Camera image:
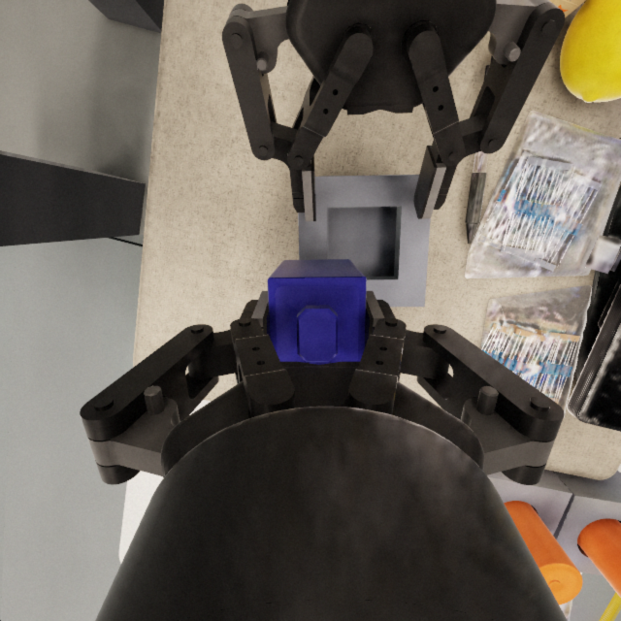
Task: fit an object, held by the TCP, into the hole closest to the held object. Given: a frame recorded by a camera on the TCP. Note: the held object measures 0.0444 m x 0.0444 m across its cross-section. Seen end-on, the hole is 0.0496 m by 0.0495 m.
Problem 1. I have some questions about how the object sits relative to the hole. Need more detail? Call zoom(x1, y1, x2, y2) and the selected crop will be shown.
zoom(160, 170, 400, 410)
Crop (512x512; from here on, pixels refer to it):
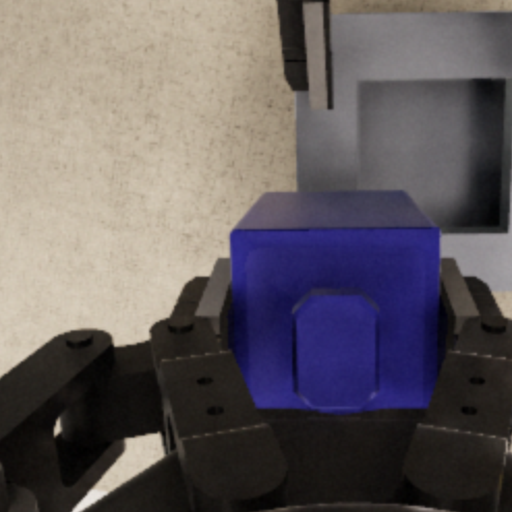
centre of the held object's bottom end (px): (334, 261)
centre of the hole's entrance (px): (434, 158)
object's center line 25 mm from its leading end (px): (335, 278)
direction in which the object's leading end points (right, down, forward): [0.01, -0.24, 0.97]
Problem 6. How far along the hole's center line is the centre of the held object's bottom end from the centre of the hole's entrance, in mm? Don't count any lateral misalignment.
Can't tell exactly when looking along the axis: roughly 1 to 27 mm. A side view would help.
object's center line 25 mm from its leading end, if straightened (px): (333, 279)
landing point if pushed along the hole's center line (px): (335, 253)
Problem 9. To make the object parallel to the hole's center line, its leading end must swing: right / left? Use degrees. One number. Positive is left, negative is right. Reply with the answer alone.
-1
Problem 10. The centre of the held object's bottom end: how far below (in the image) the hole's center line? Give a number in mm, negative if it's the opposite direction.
31.2
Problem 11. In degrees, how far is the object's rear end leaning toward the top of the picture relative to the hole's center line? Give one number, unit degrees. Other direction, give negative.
0
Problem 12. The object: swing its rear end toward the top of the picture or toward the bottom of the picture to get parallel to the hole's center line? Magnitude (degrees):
0 degrees
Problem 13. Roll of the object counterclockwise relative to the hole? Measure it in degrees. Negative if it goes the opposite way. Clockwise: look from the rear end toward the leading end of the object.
0
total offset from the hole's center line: 44.4 mm
